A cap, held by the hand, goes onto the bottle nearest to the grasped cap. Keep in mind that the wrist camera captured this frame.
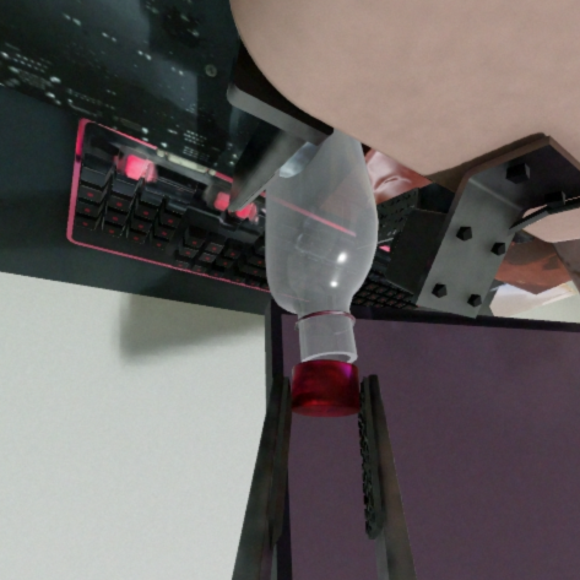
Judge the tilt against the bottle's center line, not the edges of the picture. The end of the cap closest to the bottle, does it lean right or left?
It leans right.
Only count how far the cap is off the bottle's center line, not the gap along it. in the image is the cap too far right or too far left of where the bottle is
too far left
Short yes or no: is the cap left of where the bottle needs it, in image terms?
Yes
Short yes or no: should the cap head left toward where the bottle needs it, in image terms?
No
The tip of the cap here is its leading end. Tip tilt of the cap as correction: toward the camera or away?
As correction, the tip should be tilted 2° toward the camera.
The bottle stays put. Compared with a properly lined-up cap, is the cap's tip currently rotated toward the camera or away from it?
The tip is rotated 2° away from the camera.
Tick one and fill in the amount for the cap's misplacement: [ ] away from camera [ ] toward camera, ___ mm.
Away from camera, 5 mm
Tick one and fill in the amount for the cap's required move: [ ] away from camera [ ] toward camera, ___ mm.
Toward camera, 5 mm
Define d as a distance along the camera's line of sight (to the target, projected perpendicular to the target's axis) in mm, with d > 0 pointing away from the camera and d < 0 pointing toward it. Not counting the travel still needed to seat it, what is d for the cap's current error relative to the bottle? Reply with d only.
5
